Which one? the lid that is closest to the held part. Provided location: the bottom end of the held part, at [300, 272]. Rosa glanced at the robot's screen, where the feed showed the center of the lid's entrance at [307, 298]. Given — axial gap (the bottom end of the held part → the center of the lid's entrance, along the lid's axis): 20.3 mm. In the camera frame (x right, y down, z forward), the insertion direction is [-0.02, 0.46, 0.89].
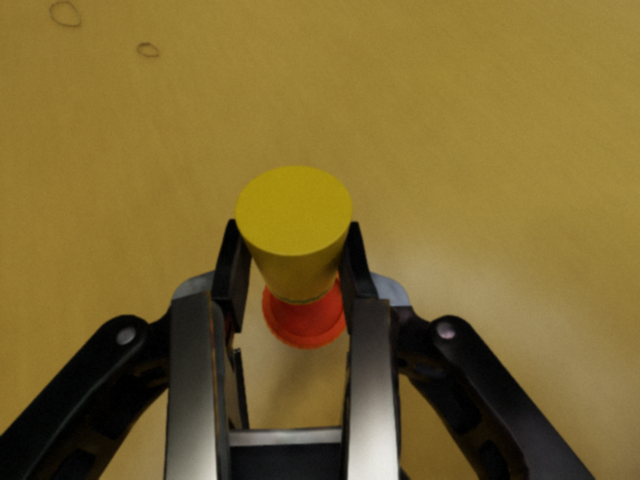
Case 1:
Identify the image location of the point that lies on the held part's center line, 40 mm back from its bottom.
[295, 220]
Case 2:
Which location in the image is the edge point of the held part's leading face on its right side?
[336, 269]
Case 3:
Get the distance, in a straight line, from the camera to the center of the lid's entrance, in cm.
17.0 cm
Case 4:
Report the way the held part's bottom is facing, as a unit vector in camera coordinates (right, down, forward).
[0.00, 0.57, 0.82]
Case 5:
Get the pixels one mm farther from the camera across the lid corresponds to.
1.8
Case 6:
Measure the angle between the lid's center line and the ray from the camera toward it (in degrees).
17.1°
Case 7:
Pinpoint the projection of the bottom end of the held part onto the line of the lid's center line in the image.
[306, 285]
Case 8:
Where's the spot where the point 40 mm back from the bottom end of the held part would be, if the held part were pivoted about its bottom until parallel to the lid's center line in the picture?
[296, 231]
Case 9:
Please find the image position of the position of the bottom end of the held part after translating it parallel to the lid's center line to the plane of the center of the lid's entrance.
[301, 286]
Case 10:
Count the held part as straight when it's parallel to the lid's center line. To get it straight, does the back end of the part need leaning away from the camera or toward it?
Toward the camera
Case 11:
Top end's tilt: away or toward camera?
away
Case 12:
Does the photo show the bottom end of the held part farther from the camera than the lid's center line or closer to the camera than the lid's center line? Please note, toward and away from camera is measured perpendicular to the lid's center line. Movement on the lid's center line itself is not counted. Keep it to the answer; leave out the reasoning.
farther
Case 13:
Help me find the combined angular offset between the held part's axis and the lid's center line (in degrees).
7.1°
